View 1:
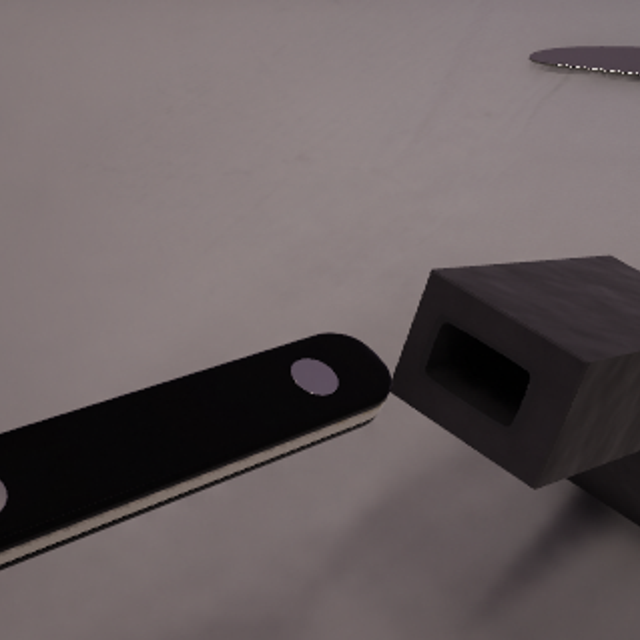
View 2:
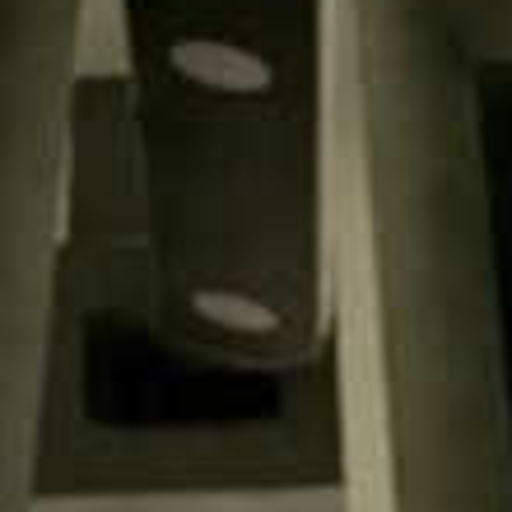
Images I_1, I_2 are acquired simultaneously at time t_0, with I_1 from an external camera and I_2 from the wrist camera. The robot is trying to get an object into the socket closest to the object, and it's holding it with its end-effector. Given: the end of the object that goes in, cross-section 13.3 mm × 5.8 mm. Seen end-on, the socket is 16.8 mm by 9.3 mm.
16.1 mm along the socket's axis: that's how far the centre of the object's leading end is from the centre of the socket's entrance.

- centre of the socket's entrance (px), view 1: (476, 373)
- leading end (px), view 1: (374, 368)
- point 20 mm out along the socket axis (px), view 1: (389, 391)
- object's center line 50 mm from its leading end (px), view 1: (45, 484)
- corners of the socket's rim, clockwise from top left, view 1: (443, 318), (533, 373), (509, 431), (422, 374)
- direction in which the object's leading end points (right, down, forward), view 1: [0.67, -0.24, 0.71]
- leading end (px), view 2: (245, 328)
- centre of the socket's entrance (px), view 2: (181, 364)
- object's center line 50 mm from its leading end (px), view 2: (234, 77)
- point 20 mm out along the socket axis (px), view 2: (167, 327)
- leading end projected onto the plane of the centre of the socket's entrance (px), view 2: (252, 357)
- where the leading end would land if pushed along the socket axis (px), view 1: (444, 355)
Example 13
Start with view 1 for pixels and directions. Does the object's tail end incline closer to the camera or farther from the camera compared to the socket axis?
farther
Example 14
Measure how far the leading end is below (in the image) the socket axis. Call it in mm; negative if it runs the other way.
-3.5
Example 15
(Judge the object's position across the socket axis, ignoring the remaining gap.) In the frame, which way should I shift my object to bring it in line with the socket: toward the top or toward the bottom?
bottom
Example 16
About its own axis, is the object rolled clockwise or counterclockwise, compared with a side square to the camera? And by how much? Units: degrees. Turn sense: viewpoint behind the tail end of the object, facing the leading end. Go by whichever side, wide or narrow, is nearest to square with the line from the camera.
counterclockwise, 31°
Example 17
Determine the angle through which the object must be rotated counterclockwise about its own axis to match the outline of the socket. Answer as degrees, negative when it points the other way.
15
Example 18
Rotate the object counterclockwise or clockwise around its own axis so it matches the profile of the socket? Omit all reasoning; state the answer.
counterclockwise
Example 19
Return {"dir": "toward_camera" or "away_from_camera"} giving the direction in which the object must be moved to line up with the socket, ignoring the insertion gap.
{"dir": "toward_camera"}
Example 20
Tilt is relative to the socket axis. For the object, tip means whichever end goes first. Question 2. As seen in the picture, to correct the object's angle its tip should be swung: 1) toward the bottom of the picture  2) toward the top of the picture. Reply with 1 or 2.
1
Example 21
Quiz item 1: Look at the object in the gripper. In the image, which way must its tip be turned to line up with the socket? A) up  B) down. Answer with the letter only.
B
